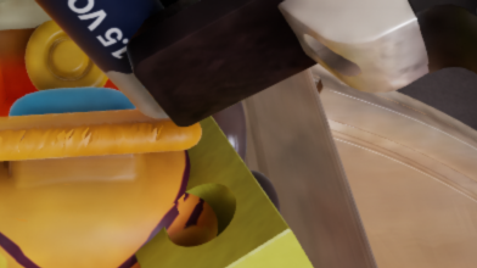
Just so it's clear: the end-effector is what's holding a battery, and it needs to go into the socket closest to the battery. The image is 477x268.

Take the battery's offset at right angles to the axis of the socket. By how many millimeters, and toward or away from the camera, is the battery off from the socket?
7 mm away from the camera.
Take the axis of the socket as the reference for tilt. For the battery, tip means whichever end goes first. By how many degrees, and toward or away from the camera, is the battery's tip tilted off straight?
17.0 degrees, away from the camera.
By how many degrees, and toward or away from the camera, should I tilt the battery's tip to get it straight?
17.0 degrees, toward the camera.
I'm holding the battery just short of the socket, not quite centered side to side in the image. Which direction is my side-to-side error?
Rightward.
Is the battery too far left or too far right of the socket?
right
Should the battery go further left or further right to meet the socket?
left
